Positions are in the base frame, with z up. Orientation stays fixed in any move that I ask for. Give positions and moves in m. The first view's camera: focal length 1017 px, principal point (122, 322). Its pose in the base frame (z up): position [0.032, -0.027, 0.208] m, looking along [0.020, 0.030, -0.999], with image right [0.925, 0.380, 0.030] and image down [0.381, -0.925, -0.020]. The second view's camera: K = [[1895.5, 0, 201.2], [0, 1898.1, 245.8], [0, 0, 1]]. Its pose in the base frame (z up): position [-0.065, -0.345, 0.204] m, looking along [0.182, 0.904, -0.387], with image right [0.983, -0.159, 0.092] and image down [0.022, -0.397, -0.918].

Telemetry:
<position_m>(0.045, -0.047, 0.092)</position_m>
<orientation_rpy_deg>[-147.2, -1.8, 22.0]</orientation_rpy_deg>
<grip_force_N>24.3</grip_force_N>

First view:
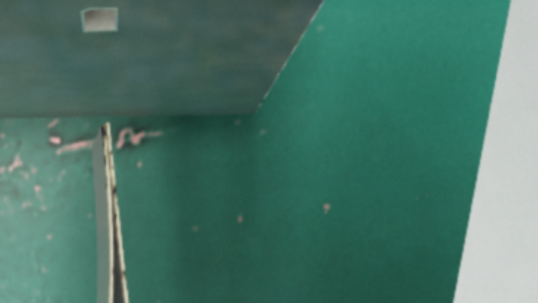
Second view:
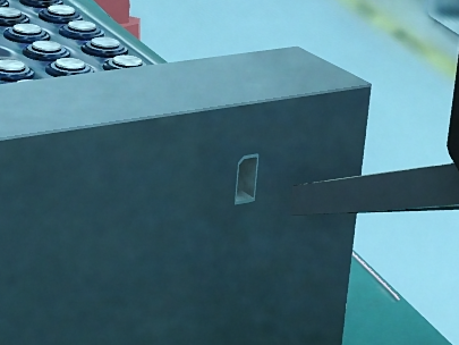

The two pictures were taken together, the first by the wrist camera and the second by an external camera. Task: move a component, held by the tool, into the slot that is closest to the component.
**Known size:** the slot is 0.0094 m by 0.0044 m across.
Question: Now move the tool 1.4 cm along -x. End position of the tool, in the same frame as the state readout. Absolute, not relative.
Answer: (0.031, -0.047, 0.092)
